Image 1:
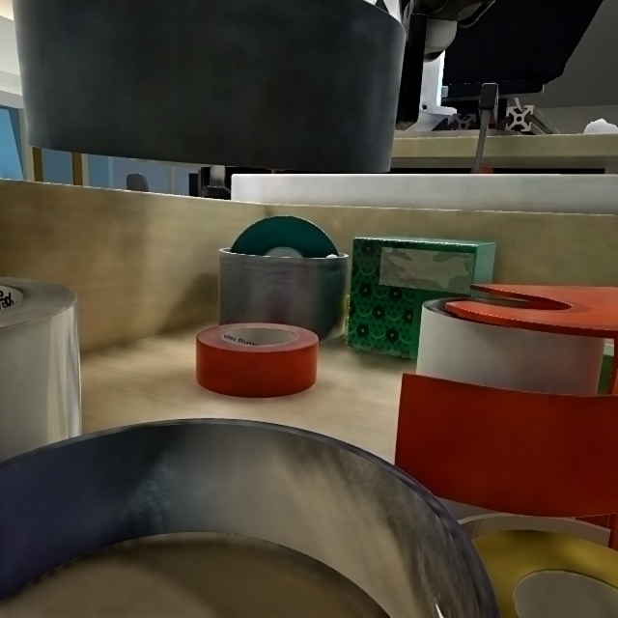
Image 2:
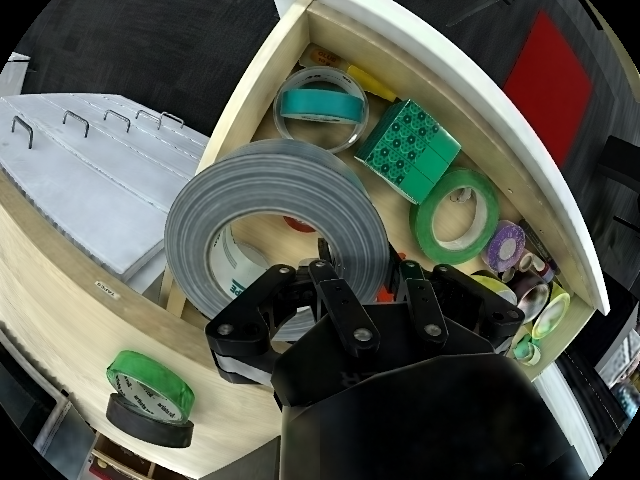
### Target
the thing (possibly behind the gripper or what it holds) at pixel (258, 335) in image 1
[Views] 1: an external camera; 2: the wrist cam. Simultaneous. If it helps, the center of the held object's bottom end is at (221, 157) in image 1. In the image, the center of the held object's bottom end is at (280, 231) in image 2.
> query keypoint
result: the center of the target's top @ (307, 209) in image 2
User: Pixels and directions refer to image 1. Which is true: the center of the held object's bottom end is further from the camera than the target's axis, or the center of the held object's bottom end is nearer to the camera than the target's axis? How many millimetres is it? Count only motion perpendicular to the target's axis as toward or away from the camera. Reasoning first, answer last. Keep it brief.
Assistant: Image 1: leading end at (221, 157), target at (258, 335)
Image 2: leading end at (280, 231), target at (307, 209)
Let g be the gap along the axis, d the offset away from image 1's camera, and s the offset to the right in image 1
s ≈ -16.7 mm
In image 1 it looks 73.8 mm out along the axis: 0.97 g + 0.25 d + 0.01 s = 73.8
In image 2 it looks 19.6 mm out along the axis: 0.29 g - 0.93 d - 0.2 s = 19.6
Solving: g = 74.8 mm, d = 5.8 mm
Answer: 5.8 mm further

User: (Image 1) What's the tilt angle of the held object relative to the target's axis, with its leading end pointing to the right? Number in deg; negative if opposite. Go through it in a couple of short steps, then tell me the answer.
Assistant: Leading end at (221, 157)
30 mm back along its center line: (222, 78)
If it were straight, that would be at (221, 80)
The difference has a component of 1.2 px to the right
At about 2.54 px/mm, that's 1.2 / 2.54 = 0.5 mm
Its tail end leans asin(0.5 / 30) = 1° that way, so its leading end points to the left
Answer: -1

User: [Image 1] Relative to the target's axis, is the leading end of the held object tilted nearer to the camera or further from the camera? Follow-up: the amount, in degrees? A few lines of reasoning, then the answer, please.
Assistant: Leading end at (221, 157)
30 mm back along its center line: (222, 78)
If it were straight, that would be at (221, 80)
The difference has a component of 2.7 px nearer to the camera
At about 0.67 px/mm, that's 2.7 / 0.67 = 4.0 mm
Its tail end leans asin(4.0 / 30) = 8° that way, so its leading end points further from the camera
Answer: 8 deg further
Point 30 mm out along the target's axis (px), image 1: (259, 267)
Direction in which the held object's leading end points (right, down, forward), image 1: [-0.08, 0.94, 0.32]
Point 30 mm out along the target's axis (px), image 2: (305, 218)
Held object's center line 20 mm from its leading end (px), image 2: (277, 246)
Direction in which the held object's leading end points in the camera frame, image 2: [-0.03, -0.52, 0.85]
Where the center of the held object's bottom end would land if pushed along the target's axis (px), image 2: (290, 204)
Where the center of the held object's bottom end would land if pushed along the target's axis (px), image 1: (220, 331)

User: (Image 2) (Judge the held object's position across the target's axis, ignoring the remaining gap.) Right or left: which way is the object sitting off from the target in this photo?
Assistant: left

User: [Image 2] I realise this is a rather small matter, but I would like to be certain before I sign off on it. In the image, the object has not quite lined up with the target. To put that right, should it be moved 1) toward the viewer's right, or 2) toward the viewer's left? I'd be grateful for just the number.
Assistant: 1
